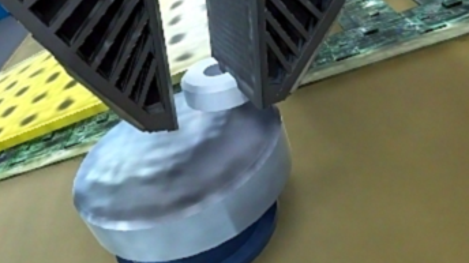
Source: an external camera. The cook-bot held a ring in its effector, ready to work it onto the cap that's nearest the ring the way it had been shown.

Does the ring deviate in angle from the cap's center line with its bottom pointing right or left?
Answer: Left
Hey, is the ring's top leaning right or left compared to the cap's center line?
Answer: Right
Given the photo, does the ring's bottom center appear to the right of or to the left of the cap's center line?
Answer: Right
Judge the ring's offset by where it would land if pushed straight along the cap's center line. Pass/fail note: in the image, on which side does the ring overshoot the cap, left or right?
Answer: Right
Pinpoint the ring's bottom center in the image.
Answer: (223, 91)
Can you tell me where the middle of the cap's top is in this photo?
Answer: (169, 143)
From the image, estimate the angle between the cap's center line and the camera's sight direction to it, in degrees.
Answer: 60°
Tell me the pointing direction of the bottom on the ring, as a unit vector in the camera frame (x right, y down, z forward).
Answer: [0.27, 0.81, 0.52]
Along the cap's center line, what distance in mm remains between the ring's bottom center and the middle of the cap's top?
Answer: 5.1 mm
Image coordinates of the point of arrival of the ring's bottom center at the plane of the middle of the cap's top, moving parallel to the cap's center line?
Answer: (230, 111)
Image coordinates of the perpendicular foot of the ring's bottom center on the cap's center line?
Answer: (160, 123)
